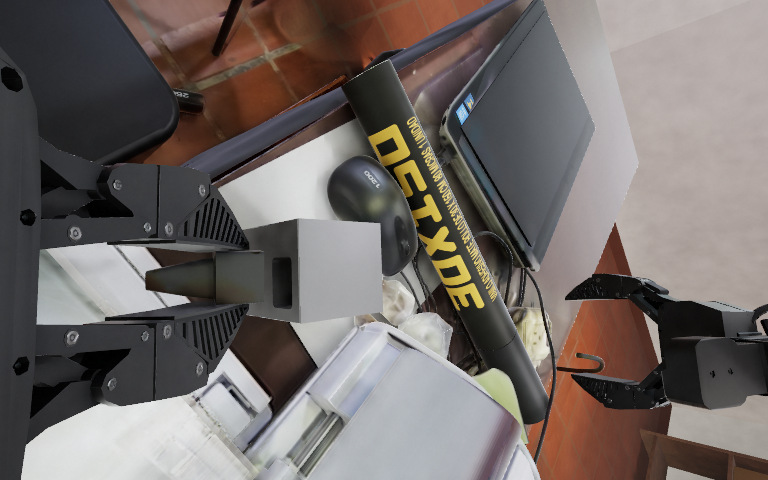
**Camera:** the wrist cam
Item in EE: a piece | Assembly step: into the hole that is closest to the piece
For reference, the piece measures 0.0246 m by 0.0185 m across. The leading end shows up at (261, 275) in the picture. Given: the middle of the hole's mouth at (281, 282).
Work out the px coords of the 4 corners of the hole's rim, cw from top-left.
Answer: (272, 257), (291, 256), (292, 309), (272, 307)

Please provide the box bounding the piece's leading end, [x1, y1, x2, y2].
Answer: [259, 249, 264, 303]

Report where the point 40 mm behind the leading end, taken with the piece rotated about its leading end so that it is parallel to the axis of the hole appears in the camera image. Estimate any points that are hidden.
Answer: (173, 279)

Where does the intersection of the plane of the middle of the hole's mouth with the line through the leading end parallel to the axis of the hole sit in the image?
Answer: (281, 274)

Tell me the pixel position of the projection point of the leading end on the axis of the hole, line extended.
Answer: (261, 283)

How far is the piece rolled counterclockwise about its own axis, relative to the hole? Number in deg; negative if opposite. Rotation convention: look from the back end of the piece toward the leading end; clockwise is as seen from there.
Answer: -5.1

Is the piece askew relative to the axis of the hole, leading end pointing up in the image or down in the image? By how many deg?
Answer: down, 0.5°

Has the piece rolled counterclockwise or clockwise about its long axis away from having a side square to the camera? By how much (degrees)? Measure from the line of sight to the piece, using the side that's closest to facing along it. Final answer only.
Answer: clockwise, 6.1°

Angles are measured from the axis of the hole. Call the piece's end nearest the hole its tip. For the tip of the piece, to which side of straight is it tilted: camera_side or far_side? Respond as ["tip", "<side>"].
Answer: ["tip", "camera_side"]

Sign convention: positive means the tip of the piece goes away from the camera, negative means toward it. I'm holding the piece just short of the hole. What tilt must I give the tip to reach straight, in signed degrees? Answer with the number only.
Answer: 19.2

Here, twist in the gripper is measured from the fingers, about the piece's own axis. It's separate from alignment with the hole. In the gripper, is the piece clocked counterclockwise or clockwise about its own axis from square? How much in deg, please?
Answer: clockwise, 5.2°

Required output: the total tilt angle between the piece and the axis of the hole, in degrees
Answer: 19.2°
